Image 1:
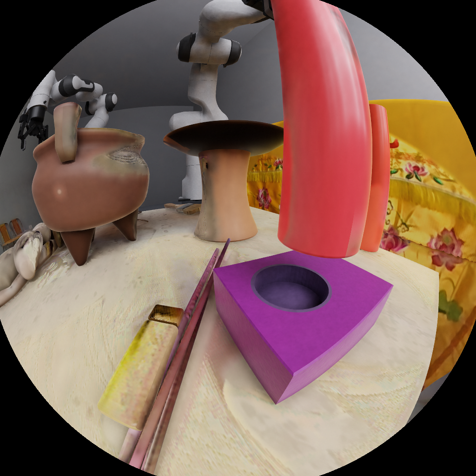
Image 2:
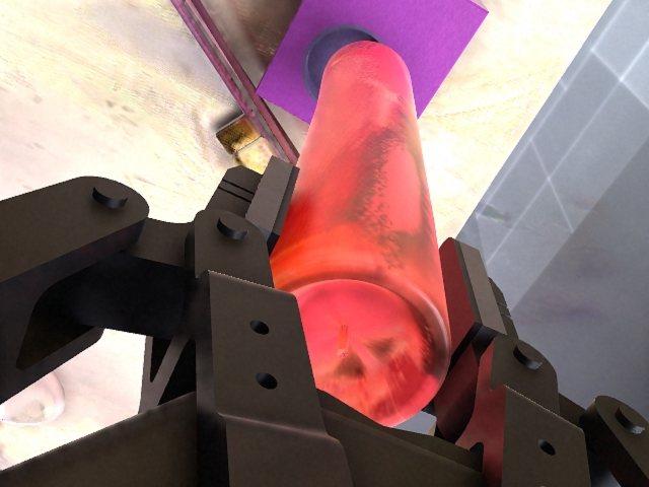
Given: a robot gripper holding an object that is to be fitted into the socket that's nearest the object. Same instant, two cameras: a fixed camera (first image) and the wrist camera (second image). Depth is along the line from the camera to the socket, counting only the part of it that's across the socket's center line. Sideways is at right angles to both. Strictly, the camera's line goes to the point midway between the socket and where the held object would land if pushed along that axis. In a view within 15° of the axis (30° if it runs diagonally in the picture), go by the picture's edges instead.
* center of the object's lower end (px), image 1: (318,241)
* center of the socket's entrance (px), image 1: (291,283)
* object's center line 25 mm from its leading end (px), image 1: (324,183)
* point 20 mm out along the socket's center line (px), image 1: (297,246)
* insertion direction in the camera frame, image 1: [0.00, 0.94, 0.34]
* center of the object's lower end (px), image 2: (366,85)
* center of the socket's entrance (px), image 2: (347,71)
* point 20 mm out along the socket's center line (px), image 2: (345,84)
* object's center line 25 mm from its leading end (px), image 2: (364,101)
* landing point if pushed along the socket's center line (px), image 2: (367,70)
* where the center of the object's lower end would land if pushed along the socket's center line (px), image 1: (309,287)
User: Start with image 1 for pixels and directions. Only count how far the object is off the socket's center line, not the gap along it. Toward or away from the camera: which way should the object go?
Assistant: Away from the camera
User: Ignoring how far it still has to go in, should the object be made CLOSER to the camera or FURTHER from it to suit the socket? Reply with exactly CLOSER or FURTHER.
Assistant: FURTHER
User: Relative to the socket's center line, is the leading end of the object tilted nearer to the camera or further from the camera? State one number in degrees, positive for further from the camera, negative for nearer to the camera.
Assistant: -1
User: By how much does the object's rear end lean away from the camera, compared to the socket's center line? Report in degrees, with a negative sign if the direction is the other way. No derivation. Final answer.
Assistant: 1
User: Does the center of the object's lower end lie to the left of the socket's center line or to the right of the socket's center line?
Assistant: right
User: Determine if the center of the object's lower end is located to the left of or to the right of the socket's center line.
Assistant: right
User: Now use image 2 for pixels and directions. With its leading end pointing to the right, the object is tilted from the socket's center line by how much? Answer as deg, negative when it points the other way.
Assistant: 0
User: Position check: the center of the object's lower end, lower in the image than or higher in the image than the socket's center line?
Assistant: higher
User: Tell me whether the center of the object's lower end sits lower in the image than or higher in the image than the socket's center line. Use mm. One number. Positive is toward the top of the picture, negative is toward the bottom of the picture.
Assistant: 1
